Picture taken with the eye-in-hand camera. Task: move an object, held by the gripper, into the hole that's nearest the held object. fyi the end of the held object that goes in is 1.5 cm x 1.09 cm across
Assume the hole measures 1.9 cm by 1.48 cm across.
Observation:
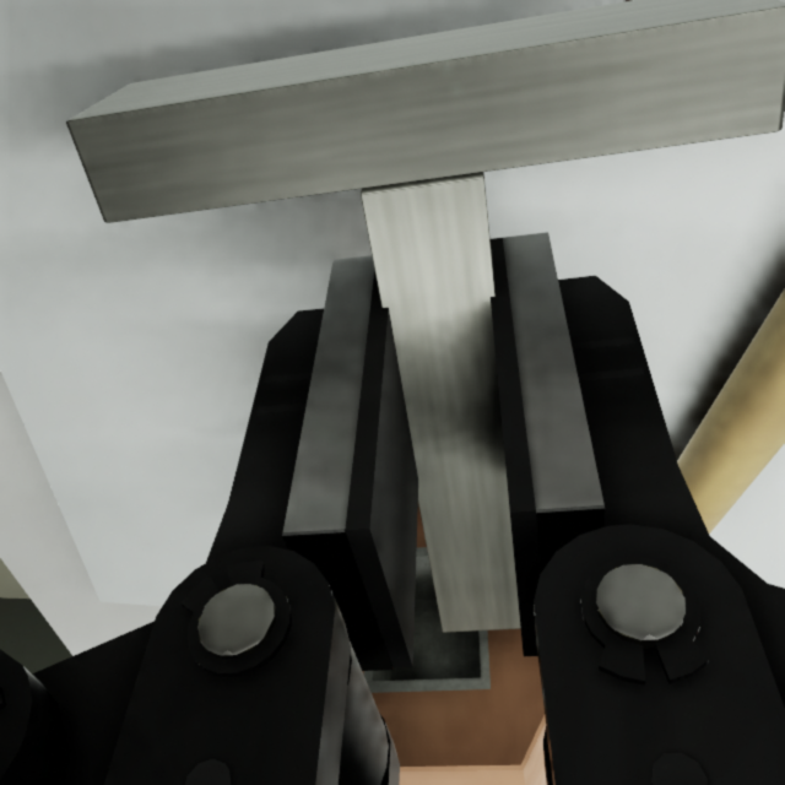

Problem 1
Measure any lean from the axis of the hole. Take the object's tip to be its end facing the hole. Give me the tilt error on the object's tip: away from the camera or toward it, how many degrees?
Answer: Toward the camera, 13°
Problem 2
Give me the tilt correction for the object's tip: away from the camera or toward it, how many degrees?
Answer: Away from the camera, 13°
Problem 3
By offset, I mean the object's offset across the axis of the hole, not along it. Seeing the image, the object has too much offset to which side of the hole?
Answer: The right
